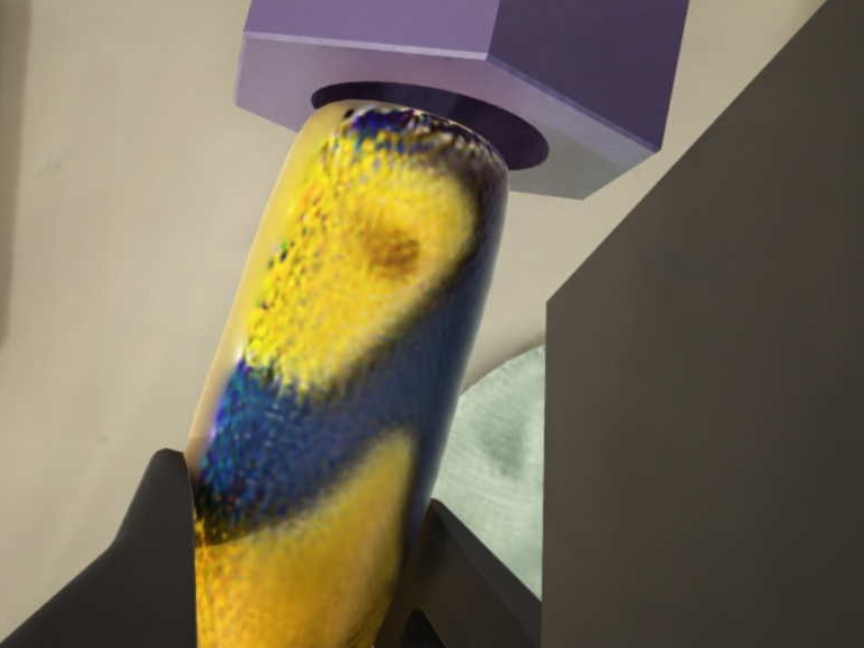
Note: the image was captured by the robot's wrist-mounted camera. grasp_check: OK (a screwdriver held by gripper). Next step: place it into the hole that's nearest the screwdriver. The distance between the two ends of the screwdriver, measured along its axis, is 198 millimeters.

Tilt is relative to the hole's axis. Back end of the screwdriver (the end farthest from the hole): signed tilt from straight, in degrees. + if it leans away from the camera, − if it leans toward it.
8°
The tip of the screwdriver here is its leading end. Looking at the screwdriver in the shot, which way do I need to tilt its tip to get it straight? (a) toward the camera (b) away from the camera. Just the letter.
b
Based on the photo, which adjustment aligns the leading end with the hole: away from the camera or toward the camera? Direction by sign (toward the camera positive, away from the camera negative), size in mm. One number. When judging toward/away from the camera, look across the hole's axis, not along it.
-7.7
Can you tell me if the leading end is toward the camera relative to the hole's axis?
Yes
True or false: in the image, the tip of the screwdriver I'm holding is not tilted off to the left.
True
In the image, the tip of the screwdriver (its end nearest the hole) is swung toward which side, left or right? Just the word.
right
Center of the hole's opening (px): x=433, y=128
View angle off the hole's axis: 73°
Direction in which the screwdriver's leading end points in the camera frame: [0.28, -0.95, 0.10]
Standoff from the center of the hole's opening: 1.4 mm
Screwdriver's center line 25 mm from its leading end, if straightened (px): x=377, y=307
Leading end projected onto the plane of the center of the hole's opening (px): x=424, y=108
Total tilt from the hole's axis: 9°
